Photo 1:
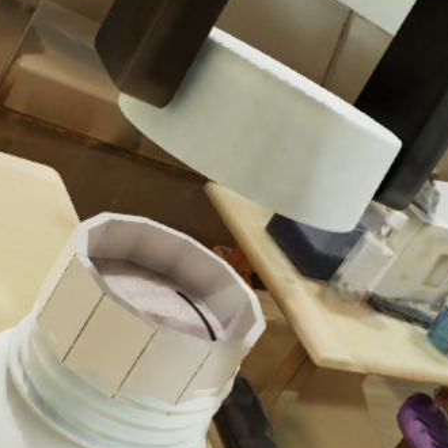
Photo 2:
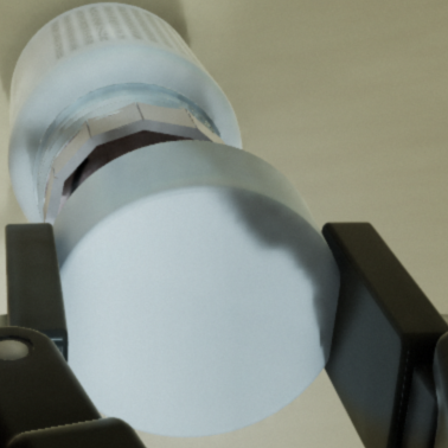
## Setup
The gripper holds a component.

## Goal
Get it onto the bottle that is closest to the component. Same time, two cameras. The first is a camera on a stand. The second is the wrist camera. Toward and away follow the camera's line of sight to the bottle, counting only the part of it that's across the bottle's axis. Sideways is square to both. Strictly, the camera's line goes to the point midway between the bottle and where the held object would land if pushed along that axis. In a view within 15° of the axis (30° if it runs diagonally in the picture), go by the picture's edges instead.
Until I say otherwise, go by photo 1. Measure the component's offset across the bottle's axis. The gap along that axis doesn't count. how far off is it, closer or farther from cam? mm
closer, 2.3 mm

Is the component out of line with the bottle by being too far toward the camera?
Yes

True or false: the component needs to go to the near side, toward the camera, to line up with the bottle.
False

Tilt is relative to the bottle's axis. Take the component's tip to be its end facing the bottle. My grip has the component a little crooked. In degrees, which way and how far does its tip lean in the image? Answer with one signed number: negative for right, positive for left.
-3°

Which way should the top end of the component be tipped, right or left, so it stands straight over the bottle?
It should be tipped right.

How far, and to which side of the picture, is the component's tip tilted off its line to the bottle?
3° to the right

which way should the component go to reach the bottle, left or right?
right

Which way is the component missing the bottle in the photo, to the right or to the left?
It's missing it to the left.

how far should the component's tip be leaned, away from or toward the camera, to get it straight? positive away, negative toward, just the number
+6°
